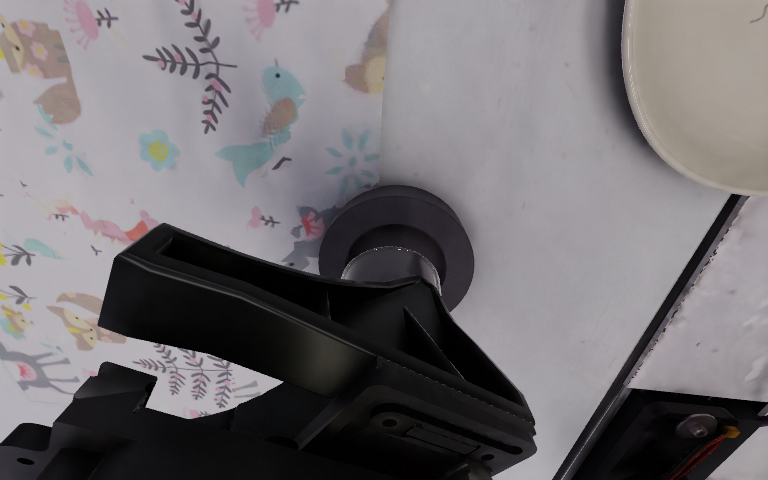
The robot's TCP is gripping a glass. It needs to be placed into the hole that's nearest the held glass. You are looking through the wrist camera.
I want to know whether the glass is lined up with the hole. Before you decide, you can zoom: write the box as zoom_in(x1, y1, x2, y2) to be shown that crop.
zoom_in(300, 150, 510, 360)
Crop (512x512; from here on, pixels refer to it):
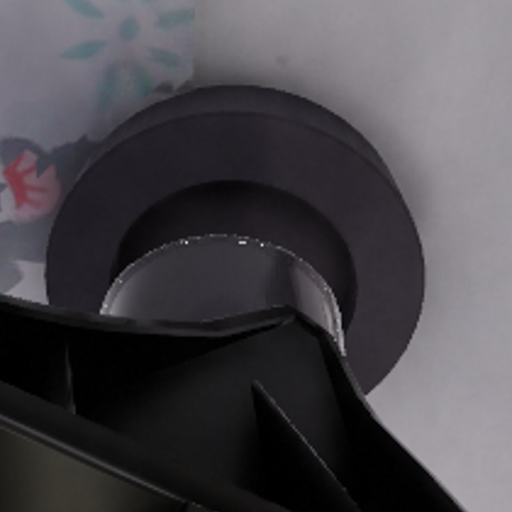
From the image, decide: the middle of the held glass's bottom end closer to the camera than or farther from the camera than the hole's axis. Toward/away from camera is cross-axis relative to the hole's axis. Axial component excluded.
farther
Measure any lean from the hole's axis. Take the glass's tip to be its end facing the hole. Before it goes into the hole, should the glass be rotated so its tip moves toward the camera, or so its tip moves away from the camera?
It should be rotated so its tip moves away from the camera.
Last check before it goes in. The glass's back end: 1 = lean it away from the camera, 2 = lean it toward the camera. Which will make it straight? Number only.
2
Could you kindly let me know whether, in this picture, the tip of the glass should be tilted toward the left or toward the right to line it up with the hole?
The tip should be tilted toward the right.
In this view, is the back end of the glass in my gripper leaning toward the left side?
No
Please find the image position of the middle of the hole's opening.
(232, 294)
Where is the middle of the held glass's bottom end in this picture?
(219, 332)
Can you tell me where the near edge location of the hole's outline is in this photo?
(238, 180)
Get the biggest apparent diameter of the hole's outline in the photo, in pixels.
248 px
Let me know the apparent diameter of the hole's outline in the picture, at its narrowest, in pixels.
211 px
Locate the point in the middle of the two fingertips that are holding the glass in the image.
(185, 393)
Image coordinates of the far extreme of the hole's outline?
(226, 392)
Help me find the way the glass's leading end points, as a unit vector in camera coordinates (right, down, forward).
[0.02, -0.54, 0.84]
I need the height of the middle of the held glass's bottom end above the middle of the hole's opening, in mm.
7 mm
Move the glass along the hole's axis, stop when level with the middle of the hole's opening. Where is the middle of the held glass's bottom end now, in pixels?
(220, 317)
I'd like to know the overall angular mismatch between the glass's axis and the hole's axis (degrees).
7 deg
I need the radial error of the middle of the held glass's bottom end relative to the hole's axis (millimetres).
8 mm
